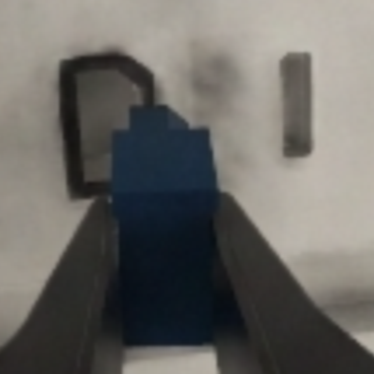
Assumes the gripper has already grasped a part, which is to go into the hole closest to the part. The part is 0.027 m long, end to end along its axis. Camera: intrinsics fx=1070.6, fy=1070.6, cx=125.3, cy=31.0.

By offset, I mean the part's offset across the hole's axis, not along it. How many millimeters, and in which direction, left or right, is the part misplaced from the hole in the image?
5.2 mm, right
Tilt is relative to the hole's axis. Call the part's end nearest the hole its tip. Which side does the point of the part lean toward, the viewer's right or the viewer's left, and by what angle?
The viewer's right, 7.6°
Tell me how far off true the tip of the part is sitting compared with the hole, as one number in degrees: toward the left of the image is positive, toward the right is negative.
-7.6°
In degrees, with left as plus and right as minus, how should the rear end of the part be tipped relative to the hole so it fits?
-7.6°
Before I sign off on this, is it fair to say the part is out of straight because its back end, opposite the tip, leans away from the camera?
Yes
